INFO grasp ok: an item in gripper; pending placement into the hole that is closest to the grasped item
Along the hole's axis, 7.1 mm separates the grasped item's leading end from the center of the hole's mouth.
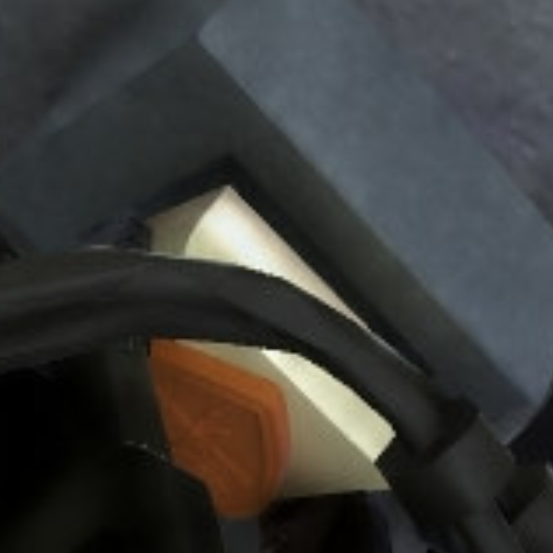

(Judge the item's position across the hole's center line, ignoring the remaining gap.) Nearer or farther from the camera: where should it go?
farther
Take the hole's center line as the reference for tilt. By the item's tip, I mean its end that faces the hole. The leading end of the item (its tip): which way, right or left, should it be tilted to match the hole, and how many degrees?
Right, 4.0°
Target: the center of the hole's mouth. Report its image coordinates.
(245, 301)
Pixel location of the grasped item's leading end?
(236, 323)
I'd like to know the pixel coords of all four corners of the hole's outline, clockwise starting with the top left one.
(74, 236), (230, 151), (439, 376), (256, 422)
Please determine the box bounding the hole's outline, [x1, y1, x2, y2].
[74, 151, 439, 422]
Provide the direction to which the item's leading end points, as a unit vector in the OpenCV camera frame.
[0.42, -0.64, 0.64]
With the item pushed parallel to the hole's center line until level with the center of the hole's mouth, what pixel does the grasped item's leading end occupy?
(255, 294)
